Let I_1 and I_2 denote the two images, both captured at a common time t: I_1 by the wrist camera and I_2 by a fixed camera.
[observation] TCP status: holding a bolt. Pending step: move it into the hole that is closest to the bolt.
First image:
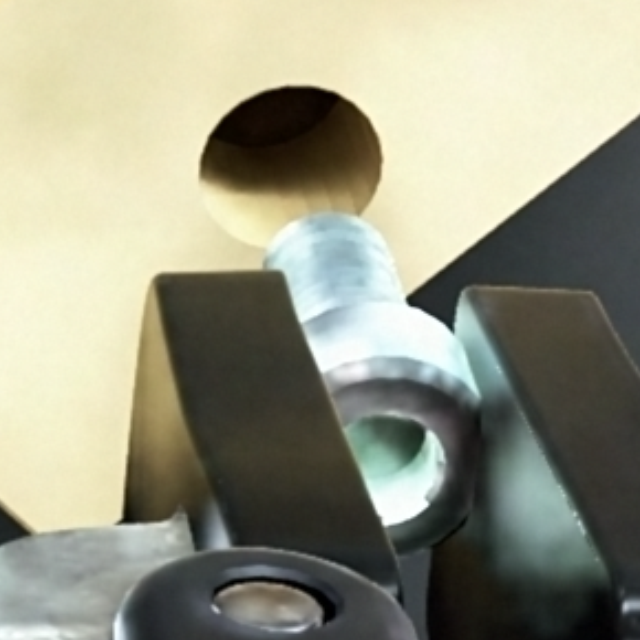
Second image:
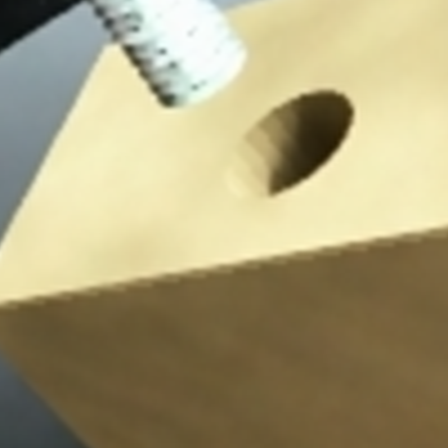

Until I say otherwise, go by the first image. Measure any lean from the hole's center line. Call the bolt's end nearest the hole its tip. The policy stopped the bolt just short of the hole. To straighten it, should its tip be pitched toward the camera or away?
Its tip should be pitched toward the camera.

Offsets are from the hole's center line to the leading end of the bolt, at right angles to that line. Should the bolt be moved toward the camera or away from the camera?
toward the camera

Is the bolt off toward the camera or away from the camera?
away from the camera

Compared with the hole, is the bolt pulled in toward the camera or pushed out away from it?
Pushed out
